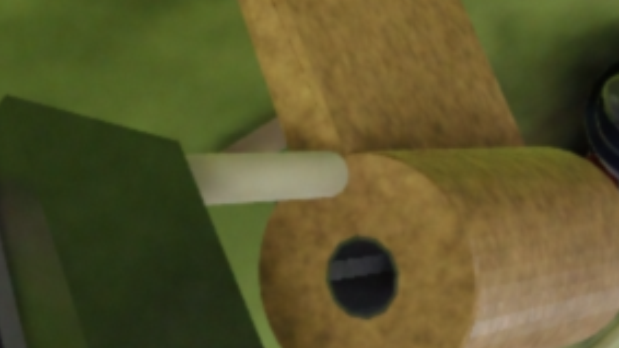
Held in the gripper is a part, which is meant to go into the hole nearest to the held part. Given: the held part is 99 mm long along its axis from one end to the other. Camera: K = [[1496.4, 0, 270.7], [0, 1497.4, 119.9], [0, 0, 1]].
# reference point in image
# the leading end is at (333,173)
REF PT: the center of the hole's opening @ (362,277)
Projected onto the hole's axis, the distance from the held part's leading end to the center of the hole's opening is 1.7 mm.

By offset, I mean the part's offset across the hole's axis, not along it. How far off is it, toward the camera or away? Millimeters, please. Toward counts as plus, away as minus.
-0.8 mm

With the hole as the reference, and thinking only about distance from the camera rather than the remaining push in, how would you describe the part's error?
Further from the camera than the target

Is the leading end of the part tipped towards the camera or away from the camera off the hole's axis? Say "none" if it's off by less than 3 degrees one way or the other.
towards

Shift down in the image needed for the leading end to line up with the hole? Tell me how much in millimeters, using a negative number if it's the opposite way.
+9.9

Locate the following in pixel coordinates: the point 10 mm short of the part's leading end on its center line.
(266,176)

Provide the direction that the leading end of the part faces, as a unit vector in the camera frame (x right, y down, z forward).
[0.62, 0.00, 0.78]

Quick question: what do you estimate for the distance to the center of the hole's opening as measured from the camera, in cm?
14.1 cm

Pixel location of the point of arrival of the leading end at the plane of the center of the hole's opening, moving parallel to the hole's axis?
(342,173)

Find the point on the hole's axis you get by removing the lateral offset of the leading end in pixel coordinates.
(353,278)

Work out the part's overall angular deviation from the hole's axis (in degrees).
5.8
